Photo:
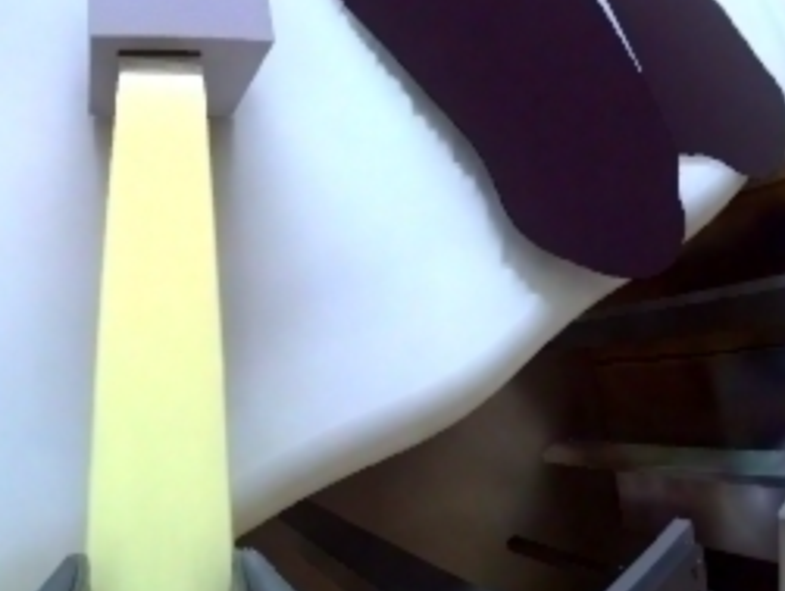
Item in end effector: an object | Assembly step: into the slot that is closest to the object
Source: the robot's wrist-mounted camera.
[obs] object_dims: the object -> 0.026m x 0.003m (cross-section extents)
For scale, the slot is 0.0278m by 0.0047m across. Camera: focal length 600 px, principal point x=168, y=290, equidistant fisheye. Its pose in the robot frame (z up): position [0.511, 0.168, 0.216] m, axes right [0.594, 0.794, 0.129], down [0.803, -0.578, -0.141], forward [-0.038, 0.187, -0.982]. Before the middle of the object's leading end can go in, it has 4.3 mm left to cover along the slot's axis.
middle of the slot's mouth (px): x=159, y=53
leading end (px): x=161, y=64
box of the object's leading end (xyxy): [120, 58, 202, 71]
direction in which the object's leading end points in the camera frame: [0.00, -0.82, 0.58]
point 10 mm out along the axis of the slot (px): x=160, y=80
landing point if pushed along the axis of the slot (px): x=161, y=53

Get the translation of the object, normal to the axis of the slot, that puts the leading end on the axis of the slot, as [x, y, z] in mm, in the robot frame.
[-0.3, -0.5, -0.2]

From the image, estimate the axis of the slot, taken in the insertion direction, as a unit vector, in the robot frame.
[-0.83, 0.56, 0.00]

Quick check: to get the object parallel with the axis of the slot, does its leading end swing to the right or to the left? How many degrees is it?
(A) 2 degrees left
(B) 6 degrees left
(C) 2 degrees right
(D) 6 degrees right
A

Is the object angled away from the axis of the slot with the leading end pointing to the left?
no

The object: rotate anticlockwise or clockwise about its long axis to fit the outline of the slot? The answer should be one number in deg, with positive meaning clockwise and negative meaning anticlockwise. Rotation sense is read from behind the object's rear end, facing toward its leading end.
0

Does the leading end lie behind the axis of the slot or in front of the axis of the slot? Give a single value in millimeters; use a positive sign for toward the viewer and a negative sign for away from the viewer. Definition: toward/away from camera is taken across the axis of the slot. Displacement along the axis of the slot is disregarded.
0.1

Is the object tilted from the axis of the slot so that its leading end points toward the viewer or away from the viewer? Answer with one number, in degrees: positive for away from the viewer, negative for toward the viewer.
27

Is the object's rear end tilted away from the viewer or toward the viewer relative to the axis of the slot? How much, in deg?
toward, 27 degrees
